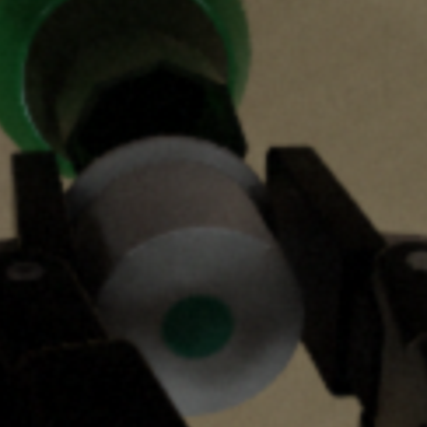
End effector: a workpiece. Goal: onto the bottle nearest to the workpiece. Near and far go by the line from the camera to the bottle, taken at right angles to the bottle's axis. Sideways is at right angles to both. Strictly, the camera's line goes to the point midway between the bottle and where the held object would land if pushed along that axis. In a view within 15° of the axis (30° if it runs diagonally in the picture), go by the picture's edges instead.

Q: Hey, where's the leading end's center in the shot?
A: (161, 239)

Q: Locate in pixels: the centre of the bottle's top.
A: (156, 147)

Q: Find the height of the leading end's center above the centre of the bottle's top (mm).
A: 5.6 mm

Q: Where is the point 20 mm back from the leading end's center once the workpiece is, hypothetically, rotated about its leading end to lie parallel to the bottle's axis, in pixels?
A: (187, 306)

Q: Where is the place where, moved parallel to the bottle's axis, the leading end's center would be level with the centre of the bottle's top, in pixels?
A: (155, 223)

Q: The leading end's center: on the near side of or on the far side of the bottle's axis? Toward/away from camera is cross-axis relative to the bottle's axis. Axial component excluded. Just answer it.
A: Far side

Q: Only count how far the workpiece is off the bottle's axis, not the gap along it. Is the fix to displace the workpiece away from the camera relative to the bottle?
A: No

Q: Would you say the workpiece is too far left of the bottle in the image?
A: Yes

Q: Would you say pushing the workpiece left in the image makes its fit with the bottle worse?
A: Yes

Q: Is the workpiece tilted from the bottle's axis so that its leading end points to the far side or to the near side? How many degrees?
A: Near side, 4°

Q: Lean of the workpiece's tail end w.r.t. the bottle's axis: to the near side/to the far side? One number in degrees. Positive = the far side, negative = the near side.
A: 4

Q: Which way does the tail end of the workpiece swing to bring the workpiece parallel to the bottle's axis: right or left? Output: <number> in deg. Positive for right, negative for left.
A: -1
